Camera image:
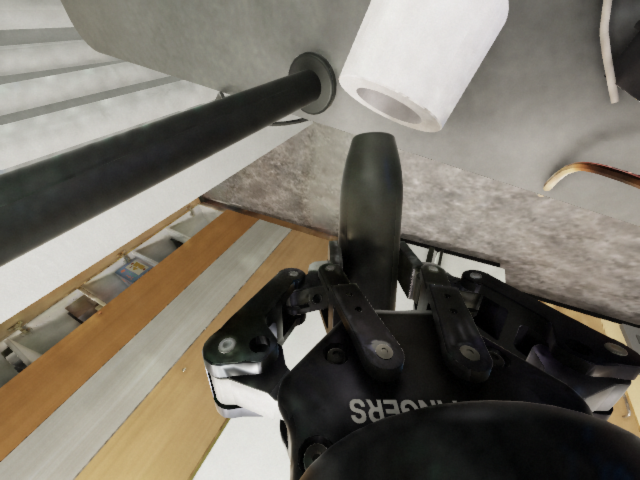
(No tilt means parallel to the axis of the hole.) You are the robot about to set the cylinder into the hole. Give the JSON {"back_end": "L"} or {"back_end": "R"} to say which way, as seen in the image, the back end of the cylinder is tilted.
{"back_end": "R"}
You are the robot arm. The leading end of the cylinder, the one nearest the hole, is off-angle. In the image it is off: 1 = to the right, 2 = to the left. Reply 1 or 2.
2
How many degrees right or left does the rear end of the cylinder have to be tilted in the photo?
26° left.
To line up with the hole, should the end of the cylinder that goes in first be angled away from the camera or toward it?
toward
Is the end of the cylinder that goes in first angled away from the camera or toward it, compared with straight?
away
